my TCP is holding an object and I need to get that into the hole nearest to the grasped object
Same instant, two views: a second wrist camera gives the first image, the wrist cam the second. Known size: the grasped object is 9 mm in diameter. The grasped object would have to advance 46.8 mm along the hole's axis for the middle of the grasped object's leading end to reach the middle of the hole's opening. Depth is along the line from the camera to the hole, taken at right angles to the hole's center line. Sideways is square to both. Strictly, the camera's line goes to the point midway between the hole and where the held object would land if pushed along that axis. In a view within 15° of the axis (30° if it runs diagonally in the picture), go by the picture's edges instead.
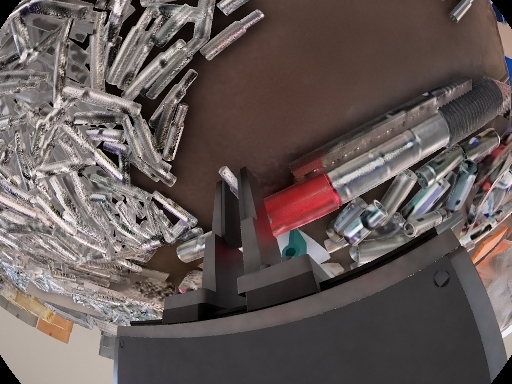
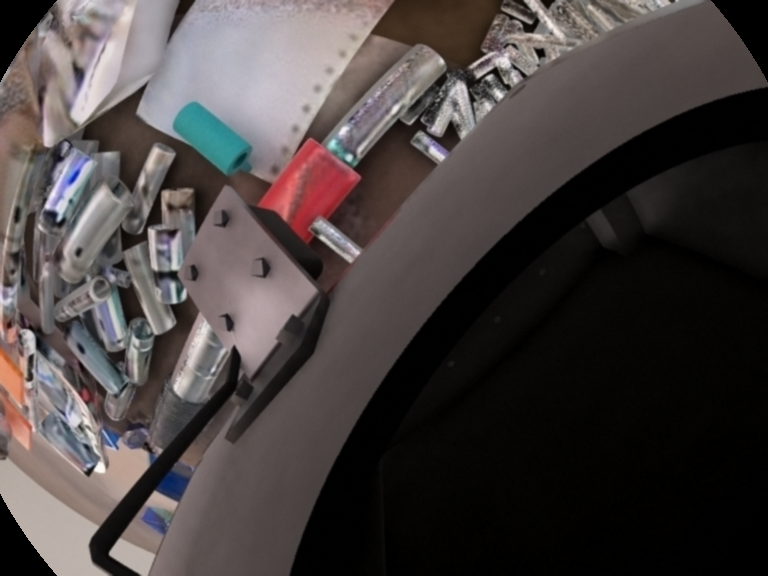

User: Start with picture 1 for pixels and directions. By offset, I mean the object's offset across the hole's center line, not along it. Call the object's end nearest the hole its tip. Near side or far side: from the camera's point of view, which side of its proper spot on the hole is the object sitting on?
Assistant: Far side
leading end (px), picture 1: [267, 222]
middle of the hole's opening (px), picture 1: [290, 252]
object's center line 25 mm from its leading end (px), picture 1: [249, 201]
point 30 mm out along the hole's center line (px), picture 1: [276, 236]
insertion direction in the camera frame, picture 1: [0.49, 0.64, 0.60]
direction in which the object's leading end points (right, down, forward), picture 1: [0.50, 0.64, 0.58]
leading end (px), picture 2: [313, 222]
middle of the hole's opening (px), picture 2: [239, 160]
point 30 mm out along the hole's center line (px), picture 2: [286, 199]
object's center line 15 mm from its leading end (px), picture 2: [337, 241]
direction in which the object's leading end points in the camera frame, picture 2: [-0.73, -0.58, -0.35]
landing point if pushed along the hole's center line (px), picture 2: [240, 161]
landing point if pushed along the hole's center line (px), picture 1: [290, 250]
